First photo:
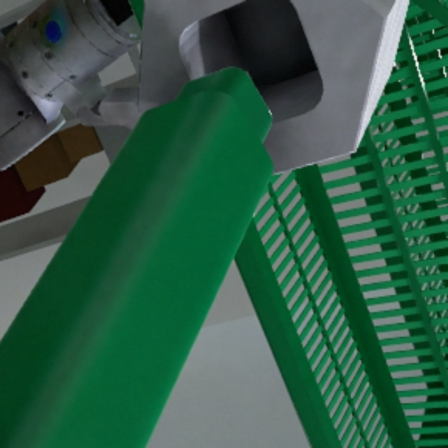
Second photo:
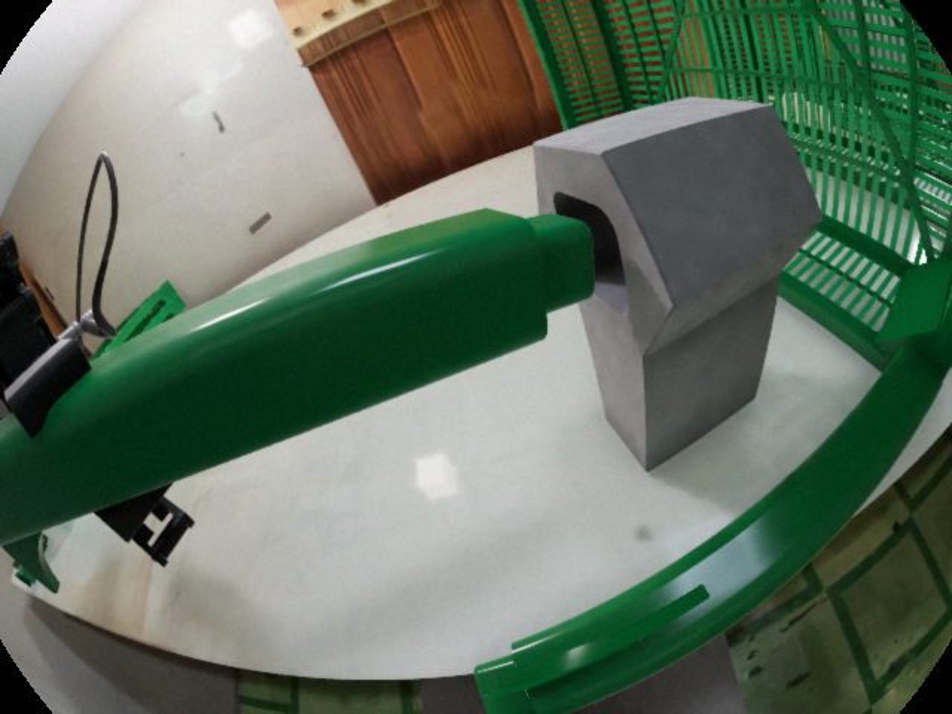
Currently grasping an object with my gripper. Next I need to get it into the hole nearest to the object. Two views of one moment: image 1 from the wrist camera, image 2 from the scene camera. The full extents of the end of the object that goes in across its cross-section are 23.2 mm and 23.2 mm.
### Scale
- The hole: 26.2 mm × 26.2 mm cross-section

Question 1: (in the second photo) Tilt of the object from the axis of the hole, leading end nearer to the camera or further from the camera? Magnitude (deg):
Further, 14°
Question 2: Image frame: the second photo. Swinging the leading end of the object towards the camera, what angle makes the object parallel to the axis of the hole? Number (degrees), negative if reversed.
+14
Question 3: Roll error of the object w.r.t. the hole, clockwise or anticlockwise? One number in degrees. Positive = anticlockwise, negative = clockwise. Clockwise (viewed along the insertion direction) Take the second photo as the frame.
+2
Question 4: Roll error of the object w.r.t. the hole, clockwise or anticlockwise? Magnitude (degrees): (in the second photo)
Anticlockwise, 2°
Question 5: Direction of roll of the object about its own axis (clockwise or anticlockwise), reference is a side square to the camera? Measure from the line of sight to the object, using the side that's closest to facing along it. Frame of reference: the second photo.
Clockwise
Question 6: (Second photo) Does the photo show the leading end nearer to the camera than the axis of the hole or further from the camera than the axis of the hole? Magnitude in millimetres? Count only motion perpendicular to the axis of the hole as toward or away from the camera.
Nearer, 6 mm
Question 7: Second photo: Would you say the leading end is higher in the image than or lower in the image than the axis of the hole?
Higher
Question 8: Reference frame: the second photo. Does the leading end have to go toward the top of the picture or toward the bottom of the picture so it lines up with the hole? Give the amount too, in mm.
Down, 1 mm
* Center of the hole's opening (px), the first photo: [249, 68]
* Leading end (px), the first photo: [227, 103]
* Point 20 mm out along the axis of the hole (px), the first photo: [221, 102]
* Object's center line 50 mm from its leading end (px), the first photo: [135, 274]
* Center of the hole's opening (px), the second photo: [590, 251]
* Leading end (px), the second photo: [570, 254]
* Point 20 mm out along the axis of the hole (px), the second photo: [511, 289]
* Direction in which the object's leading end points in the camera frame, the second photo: [0.90, -0.35, 0.26]
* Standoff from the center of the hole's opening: 7 mm
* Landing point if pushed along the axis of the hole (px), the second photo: [597, 241]
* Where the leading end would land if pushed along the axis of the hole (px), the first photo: [236, 92]
